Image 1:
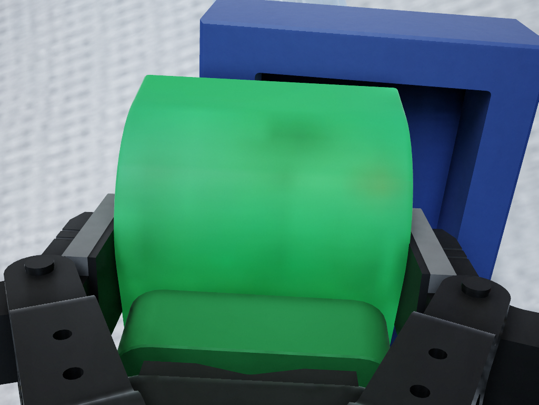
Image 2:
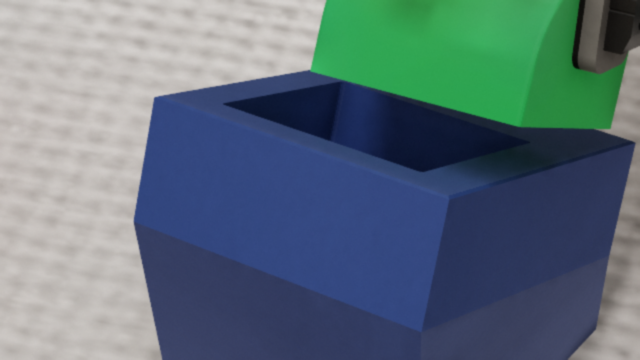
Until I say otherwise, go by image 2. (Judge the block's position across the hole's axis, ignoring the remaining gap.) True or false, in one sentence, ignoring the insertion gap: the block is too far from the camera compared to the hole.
False, it is not too far from the camera.

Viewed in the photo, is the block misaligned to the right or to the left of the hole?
Right

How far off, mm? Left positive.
-21 mm

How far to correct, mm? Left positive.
21 mm

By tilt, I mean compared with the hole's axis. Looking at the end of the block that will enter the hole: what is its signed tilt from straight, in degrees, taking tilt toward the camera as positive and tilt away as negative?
8°

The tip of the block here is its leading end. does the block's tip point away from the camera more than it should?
no
